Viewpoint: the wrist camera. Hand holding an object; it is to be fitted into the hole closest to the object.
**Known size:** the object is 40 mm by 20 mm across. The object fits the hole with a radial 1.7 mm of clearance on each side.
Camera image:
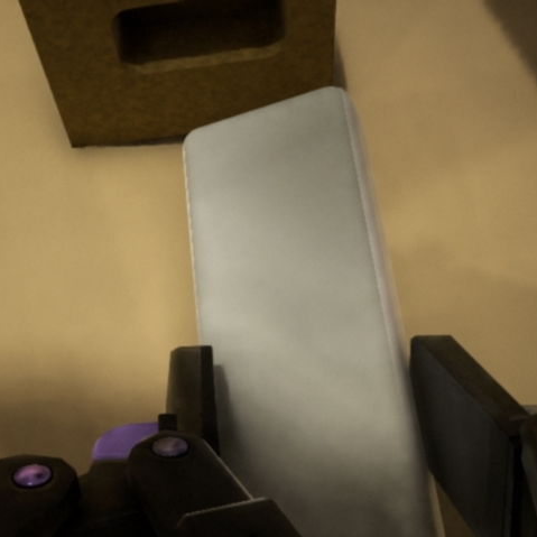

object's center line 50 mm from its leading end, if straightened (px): (296, 314)
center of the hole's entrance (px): (199, 34)

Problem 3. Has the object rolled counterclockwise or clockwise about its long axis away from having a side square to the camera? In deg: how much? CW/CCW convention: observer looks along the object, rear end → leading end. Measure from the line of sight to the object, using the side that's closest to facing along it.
counterclockwise, 14°

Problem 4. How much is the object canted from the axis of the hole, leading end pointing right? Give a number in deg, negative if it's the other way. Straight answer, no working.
0
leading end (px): (270, 122)

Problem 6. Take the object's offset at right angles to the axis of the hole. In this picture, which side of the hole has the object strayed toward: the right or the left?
It has strayed toward the right.

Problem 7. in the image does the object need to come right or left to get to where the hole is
left
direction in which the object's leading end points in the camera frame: [-0.05, -0.89, 0.45]
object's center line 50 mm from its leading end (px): (297, 320)

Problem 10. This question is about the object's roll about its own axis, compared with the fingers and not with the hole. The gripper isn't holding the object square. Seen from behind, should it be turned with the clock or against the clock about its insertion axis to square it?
It should be turned with the clock.

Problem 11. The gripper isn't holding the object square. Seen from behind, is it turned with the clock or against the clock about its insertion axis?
It's turned against the clock.

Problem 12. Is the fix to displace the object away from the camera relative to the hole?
Yes

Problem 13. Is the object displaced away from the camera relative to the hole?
No
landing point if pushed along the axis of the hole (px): (256, 23)

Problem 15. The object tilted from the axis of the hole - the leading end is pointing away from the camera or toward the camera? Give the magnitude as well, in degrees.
toward, 4°

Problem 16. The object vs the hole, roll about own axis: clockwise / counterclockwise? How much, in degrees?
counterclockwise, 17°
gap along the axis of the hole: 31.9 mm
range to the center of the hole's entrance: 23.2 cm
